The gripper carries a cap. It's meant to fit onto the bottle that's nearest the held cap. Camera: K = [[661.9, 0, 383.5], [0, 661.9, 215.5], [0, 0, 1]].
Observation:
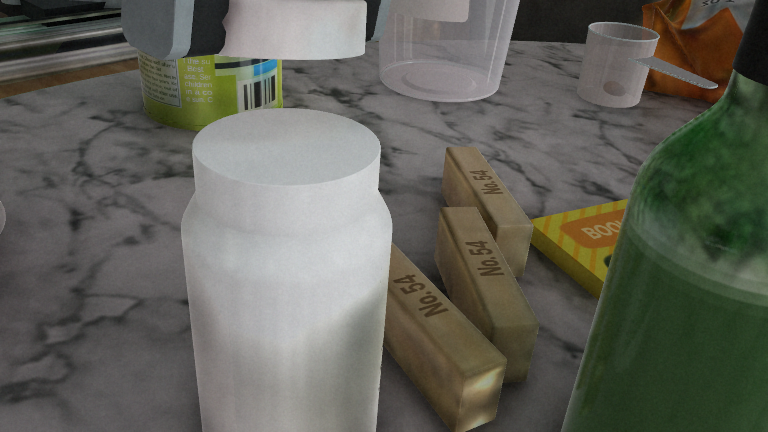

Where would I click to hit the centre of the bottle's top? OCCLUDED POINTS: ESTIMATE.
(288, 142)
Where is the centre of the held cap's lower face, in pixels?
(273, 48)
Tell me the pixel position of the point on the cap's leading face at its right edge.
(364, 51)
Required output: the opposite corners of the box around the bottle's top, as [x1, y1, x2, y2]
[191, 107, 379, 185]
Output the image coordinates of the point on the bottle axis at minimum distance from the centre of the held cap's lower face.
(287, 98)
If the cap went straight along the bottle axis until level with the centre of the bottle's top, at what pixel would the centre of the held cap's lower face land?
(274, 86)
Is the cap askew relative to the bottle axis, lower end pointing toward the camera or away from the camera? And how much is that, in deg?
toward, 10°
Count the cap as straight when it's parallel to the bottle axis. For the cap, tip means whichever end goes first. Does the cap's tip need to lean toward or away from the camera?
It needs to lean away from the camera.
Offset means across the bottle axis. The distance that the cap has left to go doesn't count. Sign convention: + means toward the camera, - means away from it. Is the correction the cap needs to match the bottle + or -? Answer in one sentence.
The correction is +.
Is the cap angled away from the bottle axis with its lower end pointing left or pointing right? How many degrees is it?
left, 1°
